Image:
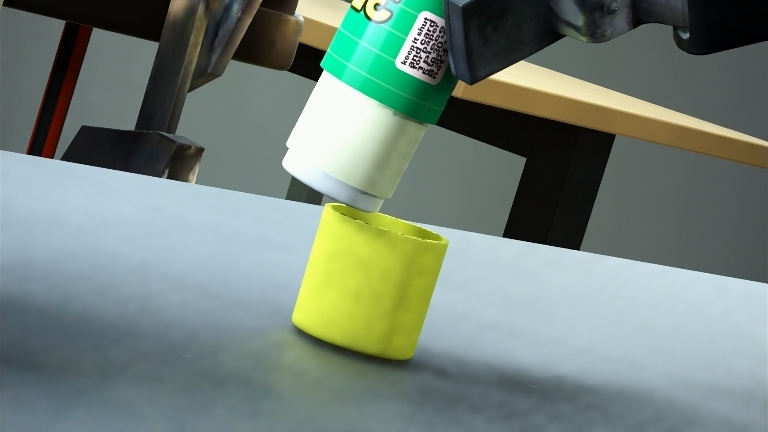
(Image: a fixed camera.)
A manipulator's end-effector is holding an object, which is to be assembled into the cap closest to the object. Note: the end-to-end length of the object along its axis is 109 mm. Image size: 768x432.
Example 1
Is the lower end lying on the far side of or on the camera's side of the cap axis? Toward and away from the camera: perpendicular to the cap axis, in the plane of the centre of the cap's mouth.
camera's side

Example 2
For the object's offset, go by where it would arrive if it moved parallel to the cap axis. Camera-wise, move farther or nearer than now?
Farther

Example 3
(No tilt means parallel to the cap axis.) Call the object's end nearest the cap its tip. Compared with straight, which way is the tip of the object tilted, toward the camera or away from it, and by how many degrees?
Away from the camera, 2.2°

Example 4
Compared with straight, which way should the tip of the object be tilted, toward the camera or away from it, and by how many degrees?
Toward the camera, 2.2°

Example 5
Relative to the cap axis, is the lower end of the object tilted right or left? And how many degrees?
10.4° left

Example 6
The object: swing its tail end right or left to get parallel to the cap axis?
left
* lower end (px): (328, 189)
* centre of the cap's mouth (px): (387, 222)
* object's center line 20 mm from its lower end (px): (368, 112)
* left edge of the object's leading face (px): (280, 164)
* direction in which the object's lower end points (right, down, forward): [-0.46, 0.88, 0.14]
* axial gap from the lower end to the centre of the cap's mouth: 4.7 mm
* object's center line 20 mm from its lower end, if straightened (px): (354, 105)
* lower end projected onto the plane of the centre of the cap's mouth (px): (322, 208)
